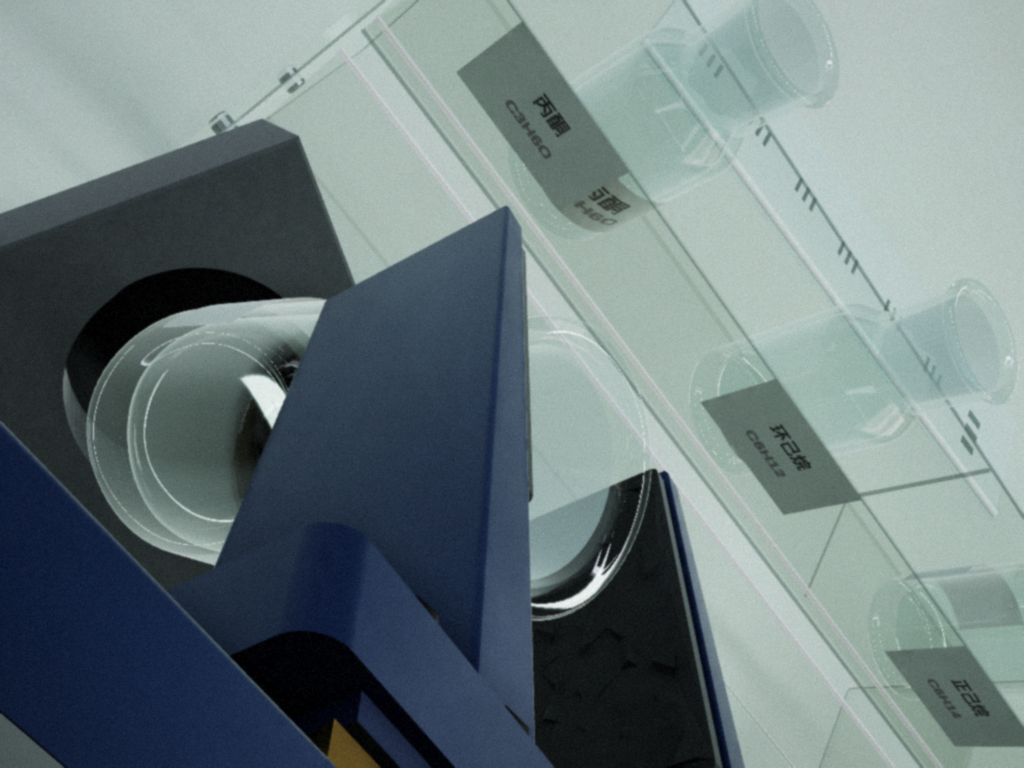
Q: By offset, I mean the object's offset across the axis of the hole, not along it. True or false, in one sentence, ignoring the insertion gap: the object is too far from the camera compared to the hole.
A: True, it is too far from the camera.
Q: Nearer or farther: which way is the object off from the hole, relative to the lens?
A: Farther
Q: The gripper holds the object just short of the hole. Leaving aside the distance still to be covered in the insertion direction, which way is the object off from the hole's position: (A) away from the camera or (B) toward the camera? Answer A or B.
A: A
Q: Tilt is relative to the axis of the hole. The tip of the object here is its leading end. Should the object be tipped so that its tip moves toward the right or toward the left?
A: Its tip should move toward the right.
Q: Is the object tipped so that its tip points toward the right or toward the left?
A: Its tip points toward the left.
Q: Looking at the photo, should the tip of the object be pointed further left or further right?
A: It should be pointed further right.
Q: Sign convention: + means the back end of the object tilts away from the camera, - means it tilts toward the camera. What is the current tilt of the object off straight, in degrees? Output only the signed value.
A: -9
